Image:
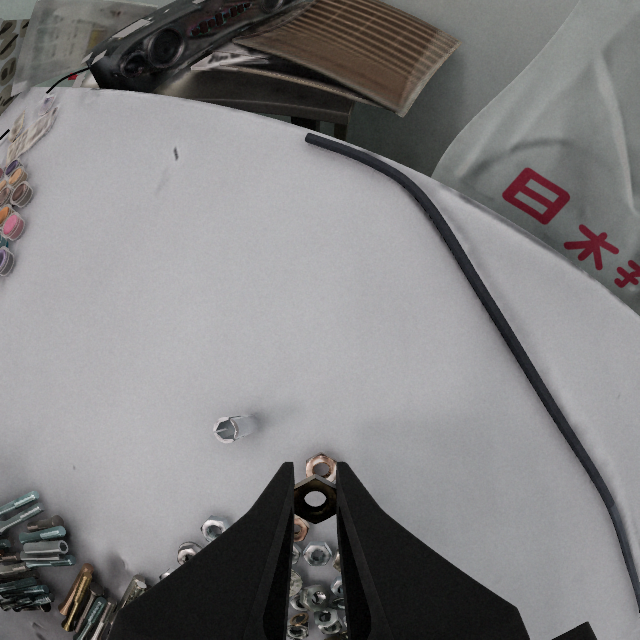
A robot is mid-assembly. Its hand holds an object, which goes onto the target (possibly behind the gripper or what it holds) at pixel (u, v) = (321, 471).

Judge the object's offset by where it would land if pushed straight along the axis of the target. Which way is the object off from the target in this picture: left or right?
left
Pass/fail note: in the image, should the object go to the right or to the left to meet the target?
To the right
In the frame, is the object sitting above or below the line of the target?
Above
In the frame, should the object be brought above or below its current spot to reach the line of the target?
Below
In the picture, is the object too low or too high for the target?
It's too high in the picture.
